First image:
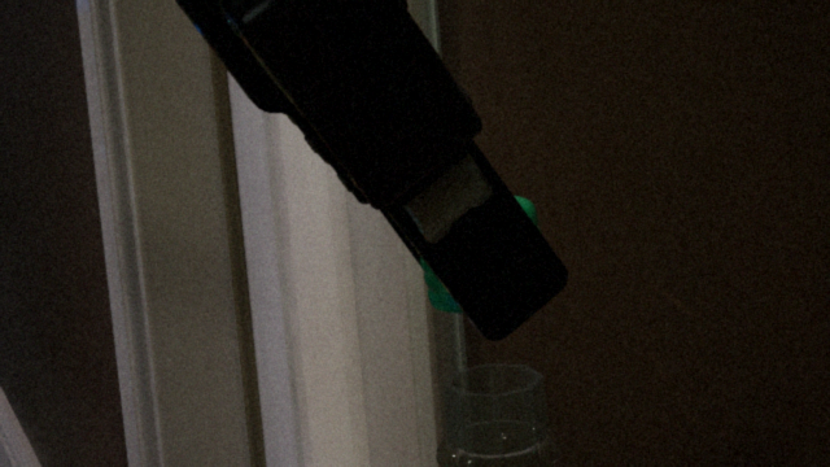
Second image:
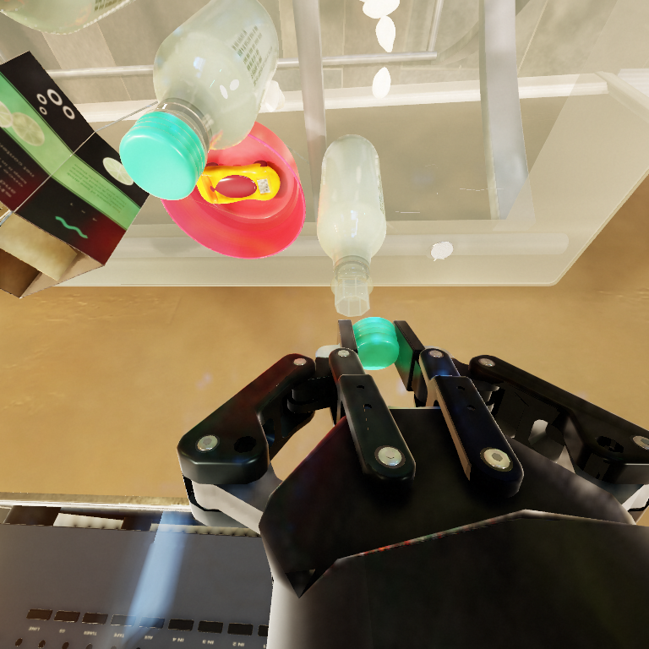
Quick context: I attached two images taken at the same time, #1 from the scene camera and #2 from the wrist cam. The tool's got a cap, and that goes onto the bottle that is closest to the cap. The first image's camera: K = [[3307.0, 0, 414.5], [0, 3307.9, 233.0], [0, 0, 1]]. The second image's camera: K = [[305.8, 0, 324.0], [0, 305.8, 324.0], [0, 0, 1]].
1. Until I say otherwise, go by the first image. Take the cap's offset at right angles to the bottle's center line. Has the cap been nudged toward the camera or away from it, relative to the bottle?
Away from it
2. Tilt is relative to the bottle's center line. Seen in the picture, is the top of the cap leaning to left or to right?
left
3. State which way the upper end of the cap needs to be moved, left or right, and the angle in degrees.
Right, 10 degrees
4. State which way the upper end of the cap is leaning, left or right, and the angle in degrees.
Left, 10 degrees
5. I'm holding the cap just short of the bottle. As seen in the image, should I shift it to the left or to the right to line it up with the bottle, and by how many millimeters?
To the left, 0.9 mm
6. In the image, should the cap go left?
Yes
